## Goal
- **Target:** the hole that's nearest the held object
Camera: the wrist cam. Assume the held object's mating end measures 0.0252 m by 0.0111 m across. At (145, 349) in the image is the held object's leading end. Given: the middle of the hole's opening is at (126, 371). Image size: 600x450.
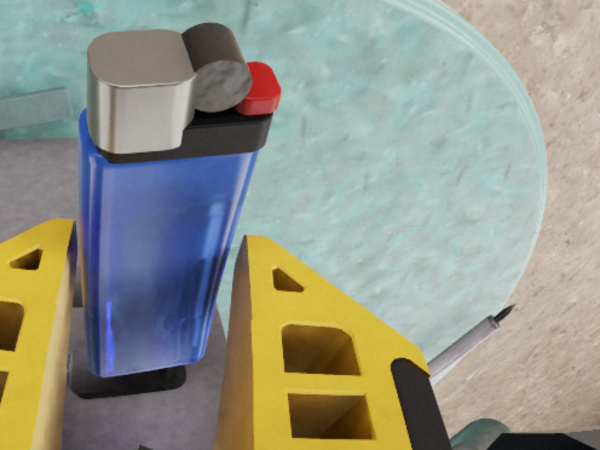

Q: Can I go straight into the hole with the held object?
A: No. Tilt the held object's back end 7.4 degrees further from the camera, pivoting on its leading end. Move the held object 3.2 mm to the left and 3.3 mm further from the camera. Then push it straight in.

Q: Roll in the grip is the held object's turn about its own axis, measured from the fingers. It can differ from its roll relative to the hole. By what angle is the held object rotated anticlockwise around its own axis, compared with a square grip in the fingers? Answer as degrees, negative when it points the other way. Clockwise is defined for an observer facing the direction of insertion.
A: 14.5
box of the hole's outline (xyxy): [65, 344, 186, 399]
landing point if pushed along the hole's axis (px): (138, 385)
